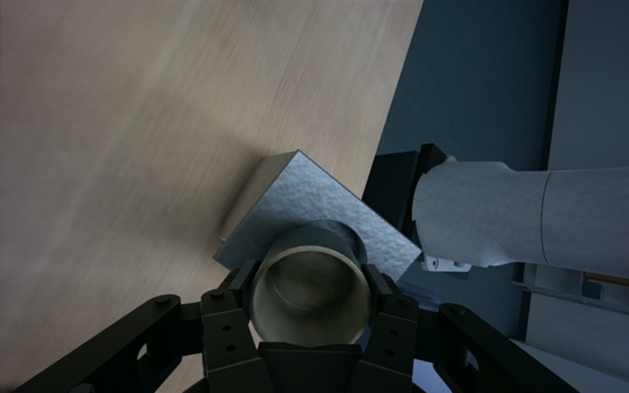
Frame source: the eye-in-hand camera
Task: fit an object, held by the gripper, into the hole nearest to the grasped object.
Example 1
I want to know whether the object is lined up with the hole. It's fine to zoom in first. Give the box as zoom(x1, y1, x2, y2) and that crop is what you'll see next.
zoom(180, 130, 410, 360)
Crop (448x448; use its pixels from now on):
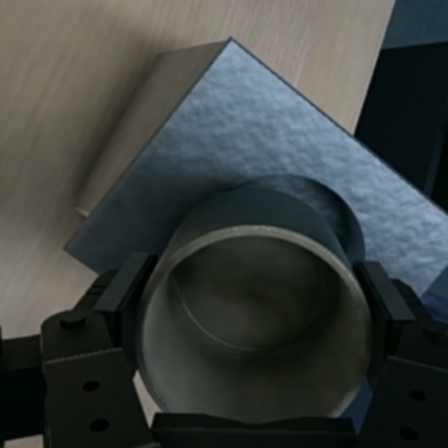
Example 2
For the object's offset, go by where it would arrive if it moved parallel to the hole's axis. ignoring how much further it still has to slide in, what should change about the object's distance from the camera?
make it farther
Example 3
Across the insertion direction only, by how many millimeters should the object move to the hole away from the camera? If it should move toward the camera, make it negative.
+2 mm
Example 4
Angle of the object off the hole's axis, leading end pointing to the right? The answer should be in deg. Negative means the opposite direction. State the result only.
4
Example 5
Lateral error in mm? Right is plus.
-9 mm
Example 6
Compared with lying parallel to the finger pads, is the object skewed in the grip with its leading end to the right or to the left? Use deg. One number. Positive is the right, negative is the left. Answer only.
0
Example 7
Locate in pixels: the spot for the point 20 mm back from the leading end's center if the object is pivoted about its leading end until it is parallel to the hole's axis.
[258, 304]
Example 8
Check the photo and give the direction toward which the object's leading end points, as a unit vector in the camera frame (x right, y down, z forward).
[-0.01, -0.14, 0.99]
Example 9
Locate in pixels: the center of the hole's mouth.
[279, 259]
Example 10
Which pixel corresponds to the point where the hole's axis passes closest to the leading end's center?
[283, 275]
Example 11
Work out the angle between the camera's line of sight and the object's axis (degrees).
23
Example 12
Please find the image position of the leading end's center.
[254, 274]
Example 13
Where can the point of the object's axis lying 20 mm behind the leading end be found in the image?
[253, 304]
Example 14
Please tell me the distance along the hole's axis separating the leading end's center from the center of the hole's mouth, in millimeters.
13
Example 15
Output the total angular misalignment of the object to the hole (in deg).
4
